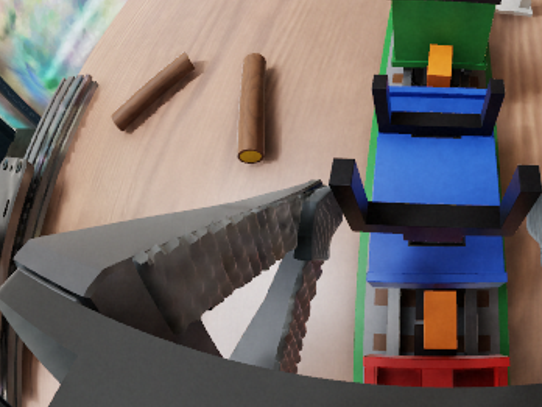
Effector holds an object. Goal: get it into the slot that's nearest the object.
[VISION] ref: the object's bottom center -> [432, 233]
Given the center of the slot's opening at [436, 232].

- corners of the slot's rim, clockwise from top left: [410, 221], [462, 221], [462, 243], [410, 243]
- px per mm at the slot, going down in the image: 2.3
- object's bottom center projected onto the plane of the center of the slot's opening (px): [430, 247]

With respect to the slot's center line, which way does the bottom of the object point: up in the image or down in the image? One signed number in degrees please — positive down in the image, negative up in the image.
+4

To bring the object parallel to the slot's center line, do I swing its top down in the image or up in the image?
down

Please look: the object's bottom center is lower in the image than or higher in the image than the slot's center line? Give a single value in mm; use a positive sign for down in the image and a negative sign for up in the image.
+7

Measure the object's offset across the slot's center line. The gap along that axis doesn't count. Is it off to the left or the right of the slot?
left

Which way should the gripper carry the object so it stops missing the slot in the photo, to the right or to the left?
It should carry it to the right.
